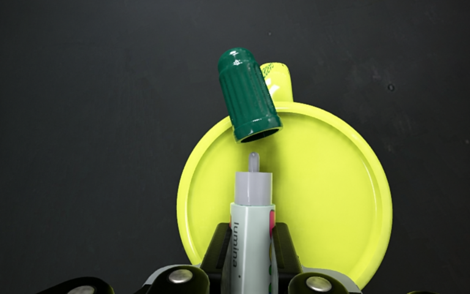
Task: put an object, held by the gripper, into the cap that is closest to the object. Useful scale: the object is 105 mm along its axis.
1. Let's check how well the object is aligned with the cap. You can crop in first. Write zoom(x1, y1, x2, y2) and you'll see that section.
zoom(120, 54, 360, 294)
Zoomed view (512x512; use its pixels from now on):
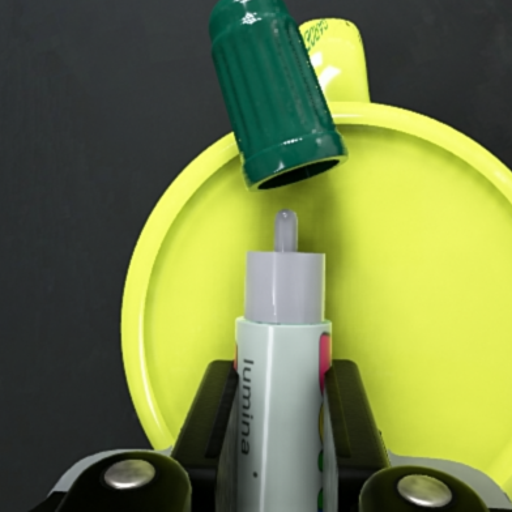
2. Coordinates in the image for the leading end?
(286, 208)
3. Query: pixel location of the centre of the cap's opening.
(298, 175)
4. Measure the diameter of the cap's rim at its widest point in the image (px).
87 px
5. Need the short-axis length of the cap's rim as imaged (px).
13 px
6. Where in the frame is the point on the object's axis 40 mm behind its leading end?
(282, 450)
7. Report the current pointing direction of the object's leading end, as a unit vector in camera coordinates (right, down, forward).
[0.02, -0.99, 0.11]
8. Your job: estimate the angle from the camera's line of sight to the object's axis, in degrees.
85°
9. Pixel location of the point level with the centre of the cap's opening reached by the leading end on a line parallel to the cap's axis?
(277, 182)
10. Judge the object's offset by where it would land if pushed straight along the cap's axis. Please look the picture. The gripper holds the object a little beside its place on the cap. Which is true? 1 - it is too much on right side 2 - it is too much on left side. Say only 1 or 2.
2
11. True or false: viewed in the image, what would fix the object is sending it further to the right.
True
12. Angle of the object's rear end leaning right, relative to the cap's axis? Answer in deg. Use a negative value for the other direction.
-19
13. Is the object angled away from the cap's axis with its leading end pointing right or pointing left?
right
